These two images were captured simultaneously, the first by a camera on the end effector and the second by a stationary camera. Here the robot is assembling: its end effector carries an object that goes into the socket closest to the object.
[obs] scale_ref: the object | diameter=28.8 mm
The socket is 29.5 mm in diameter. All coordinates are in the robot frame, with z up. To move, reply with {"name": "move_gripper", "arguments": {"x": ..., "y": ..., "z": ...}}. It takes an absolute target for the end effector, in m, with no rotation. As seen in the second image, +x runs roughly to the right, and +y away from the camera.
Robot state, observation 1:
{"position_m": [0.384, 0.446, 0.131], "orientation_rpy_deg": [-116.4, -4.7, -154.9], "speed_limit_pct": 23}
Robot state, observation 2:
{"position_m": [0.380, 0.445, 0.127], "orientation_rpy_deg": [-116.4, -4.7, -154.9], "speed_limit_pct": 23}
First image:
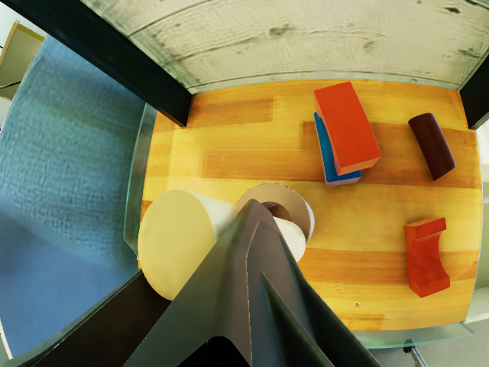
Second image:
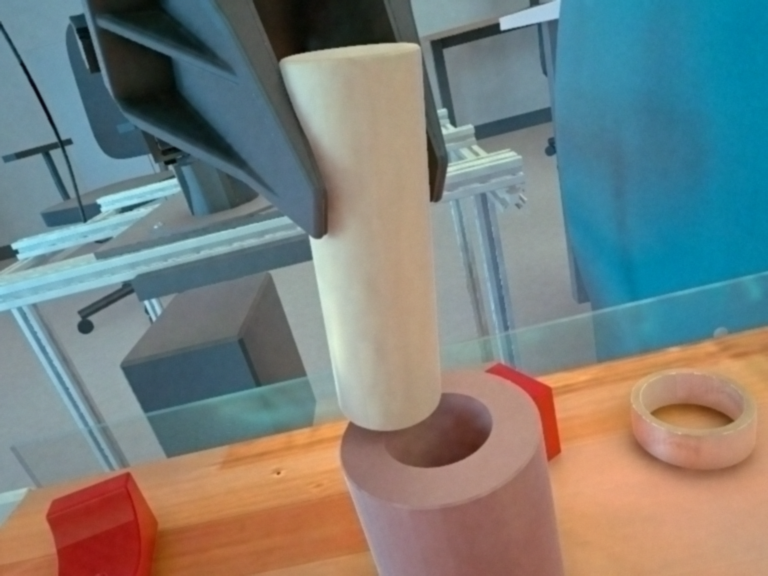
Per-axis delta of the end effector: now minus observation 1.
[-0.004, -0.001, -0.004]

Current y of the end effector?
0.445 m

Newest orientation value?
[-116.4, -4.7, -154.9]
